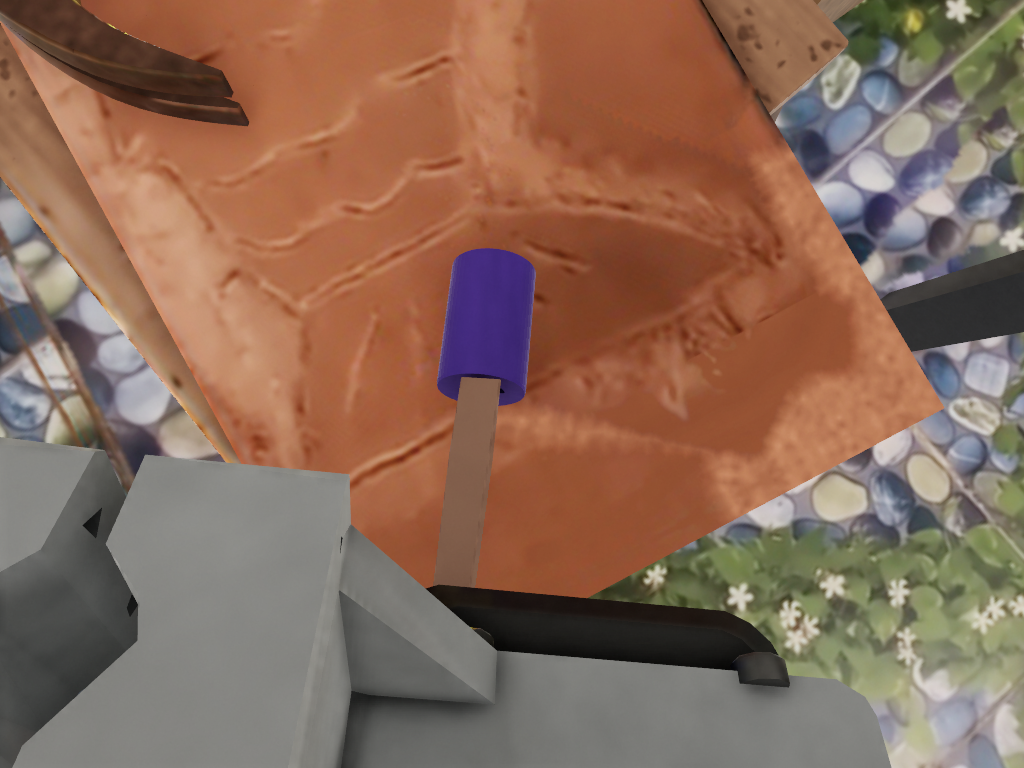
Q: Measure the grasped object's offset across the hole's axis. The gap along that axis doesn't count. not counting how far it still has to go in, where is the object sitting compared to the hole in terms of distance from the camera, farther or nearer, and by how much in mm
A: nearer, 8.3 mm

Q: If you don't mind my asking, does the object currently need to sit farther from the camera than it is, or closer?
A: farther

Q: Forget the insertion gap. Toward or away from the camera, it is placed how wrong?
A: Too much toward the camera

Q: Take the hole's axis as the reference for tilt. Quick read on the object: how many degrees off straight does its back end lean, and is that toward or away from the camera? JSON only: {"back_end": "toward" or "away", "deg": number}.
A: {"back_end": "away", "deg": 10.2}

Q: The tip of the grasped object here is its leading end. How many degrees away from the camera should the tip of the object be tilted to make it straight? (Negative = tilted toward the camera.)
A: 10.2°
